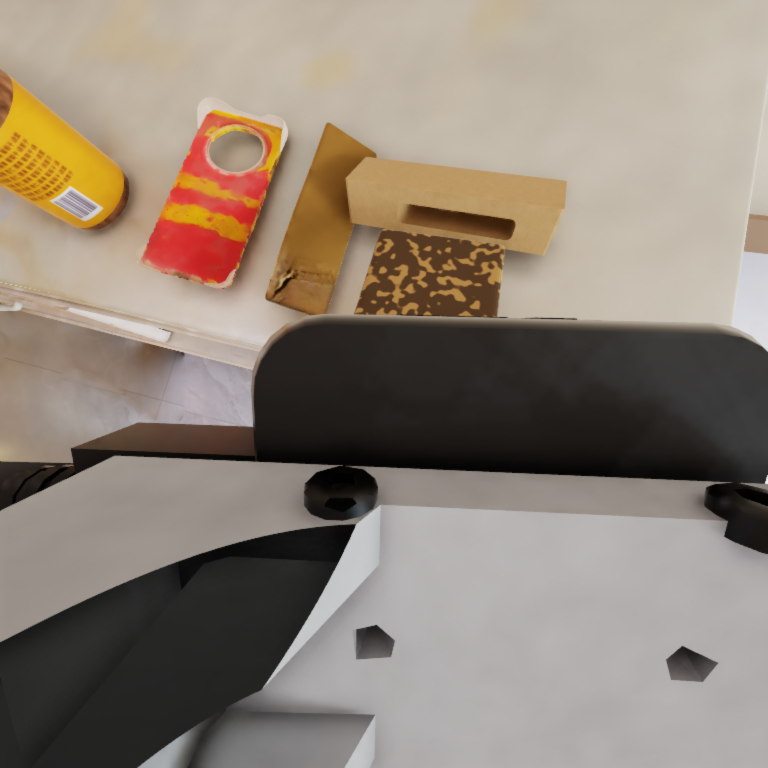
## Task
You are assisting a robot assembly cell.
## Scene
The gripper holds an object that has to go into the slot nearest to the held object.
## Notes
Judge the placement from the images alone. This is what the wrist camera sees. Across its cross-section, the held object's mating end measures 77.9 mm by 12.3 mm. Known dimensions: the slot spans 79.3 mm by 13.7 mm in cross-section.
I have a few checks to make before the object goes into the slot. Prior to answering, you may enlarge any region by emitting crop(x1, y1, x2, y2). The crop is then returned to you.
crop(330, 140, 590, 400)
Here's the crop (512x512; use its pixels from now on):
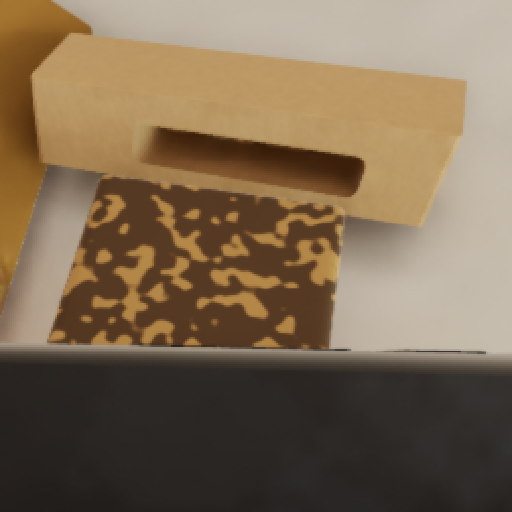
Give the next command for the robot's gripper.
Swing the object's back end 9.2° to the left and 10.5° nearer to the camera, pivoting on its leading end. Twist it 2.7° anticlockwise, as seen from its back end. Shift the object 2 mm to the right. Then slide it straight in.
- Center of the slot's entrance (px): (242, 160)
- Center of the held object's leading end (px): (218, 200)
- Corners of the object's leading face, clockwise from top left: (102, 170), (346, 203), (335, 230), (103, 197)
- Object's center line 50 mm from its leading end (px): (190, 328)
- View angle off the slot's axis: 28.6°
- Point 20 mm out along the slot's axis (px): (228, 191)
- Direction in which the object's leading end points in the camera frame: [0.23, -0.91, 0.36]
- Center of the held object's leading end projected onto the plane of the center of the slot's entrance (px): (237, 158)
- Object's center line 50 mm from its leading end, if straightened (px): (174, 297)
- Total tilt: 13.9°
